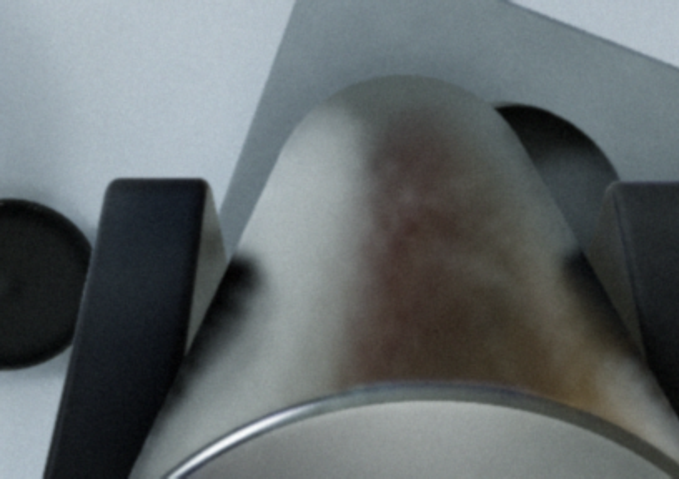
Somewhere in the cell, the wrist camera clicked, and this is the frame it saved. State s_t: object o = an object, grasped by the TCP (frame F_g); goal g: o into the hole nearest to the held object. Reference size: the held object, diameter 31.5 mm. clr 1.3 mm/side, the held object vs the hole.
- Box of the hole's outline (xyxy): [369, 102, 631, 366]
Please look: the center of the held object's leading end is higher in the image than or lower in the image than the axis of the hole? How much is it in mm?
4.2 mm higher
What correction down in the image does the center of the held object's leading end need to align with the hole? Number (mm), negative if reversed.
4.2
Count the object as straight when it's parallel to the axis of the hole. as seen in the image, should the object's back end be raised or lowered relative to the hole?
it should be raised.
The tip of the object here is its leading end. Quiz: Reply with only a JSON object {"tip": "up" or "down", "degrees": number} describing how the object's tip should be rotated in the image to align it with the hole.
{"tip": "down", "degrees": 12}
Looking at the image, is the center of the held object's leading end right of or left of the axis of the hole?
Left
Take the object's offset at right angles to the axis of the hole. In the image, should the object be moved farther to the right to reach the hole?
Yes
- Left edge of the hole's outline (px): (368,232)
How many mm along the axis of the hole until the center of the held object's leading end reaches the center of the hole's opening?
Unclear from nearly end-on: roughly 3 to 16 mm. A look from the side would help.
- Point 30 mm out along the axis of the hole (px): (444,265)
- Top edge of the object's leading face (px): (403,74)
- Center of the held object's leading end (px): (403,207)
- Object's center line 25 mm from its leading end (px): (407,283)
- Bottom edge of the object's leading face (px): (403,330)
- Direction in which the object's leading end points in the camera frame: [-0.03, -0.31, 0.95]
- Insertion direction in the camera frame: [0.24, -0.10, 0.97]
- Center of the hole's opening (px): (496,235)
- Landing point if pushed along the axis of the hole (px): (426,201)
